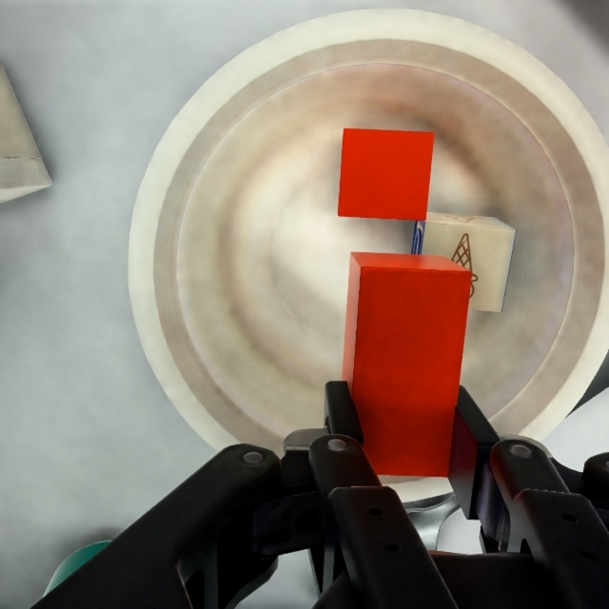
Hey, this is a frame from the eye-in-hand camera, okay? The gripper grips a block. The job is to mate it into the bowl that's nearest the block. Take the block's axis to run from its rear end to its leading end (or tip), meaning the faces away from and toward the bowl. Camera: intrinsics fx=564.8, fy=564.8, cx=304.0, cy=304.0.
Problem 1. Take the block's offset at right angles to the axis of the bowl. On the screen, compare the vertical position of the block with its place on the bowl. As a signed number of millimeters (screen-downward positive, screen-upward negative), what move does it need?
-20.2 mm
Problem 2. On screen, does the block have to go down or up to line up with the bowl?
Up
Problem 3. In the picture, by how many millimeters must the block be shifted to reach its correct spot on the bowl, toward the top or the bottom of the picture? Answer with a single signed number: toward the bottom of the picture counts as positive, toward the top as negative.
-20.2 mm
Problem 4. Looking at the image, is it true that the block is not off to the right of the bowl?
No
